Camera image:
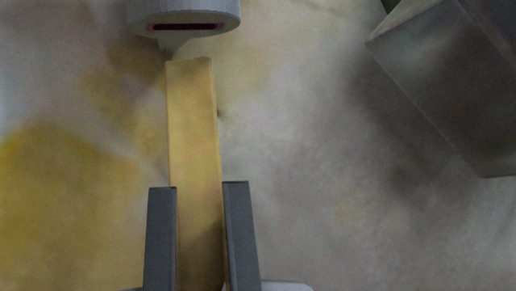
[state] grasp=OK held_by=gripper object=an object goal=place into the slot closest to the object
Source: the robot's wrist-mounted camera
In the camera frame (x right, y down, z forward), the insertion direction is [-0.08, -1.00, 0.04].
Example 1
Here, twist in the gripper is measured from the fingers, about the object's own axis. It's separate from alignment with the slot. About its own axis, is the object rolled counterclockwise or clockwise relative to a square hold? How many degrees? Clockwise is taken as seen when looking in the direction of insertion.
counterclockwise, 6°
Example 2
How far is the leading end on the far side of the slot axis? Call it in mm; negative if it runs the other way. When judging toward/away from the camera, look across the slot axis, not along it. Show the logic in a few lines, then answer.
Leading end at [188, 59], slot at [185, 26]
Gap along the axis ≈ 8.5 mm
Pushed straight in, it lands at [185, 29]
Its miss has a component of 2.8 px away from the camera
Scale that way ≈ 0.84 px/mm
Offset = 2.8 / 0.84 = 3.3 mm
Answer: 3.3
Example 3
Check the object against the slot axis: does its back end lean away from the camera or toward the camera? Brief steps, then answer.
If it were straight, the object would be seen about 79° from end-on
It's seen about 65° from end-on
Its back end leans 79 - 65 = 14° toward the camera, so its leading end points away from the camera
Answer: toward
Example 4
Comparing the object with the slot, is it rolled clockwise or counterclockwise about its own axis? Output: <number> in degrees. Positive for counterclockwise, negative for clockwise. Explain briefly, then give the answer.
Across its leading end, its midline runs from [164, 61] to [211, 57]
Matched to the slot, that would run from [164, 58] to [211, 60]
So it's rolled about 17° counterclockwise
Answer: 17
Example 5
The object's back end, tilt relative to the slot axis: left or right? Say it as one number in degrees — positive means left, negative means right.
0
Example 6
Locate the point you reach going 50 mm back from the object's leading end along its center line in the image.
[199, 235]
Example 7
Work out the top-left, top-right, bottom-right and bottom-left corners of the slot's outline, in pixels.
[154, 23], [219, 23], [214, 29], [151, 30]
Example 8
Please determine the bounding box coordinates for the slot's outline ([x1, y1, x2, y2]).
[151, 23, 219, 30]
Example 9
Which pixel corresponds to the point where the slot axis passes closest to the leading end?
[187, 57]
